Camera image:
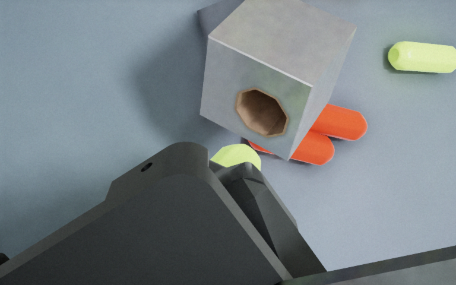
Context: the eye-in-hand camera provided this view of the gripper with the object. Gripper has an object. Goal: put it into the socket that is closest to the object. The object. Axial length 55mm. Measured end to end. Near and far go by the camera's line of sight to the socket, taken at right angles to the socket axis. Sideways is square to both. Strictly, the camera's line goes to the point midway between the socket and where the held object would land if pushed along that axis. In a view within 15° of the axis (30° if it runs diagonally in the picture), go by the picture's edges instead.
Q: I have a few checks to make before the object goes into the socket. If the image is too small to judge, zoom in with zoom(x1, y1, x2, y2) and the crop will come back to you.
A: zoom(180, 50, 330, 200)
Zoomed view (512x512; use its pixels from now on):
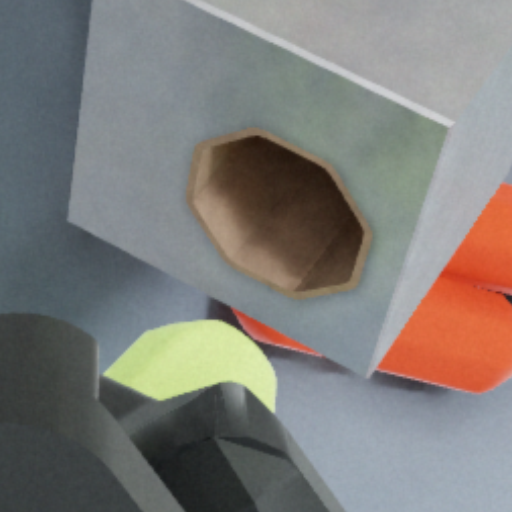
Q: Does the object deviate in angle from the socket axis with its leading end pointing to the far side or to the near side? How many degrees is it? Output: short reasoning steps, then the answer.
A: If it were straight, the object would be seen about 53° from end-on
It's seen about 65° from end-on
Its back end leans 65 - 53 = 12° to the far side, so its leading end points to the near side
Final answer: near side, 12 deg
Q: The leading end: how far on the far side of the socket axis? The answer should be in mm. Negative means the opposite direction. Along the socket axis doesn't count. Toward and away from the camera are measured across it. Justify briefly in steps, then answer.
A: Leading end at (239,355), socket at (276,216)
Gap along the axis ≈ 13.1 mm
Pushed straight in, it lands at (292,284)
Its miss has a component of 43.8 px to the far side
Scale that way ≈ 5.62 px/mm
Offset = 43.8 / 5.62 = 7.8 mm
Final answer: 7.8
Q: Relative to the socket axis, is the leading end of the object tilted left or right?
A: right
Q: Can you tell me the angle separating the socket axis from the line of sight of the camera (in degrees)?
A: 49 deg
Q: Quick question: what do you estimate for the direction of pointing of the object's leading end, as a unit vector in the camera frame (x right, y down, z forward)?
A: [0.65, -0.65, 0.40]
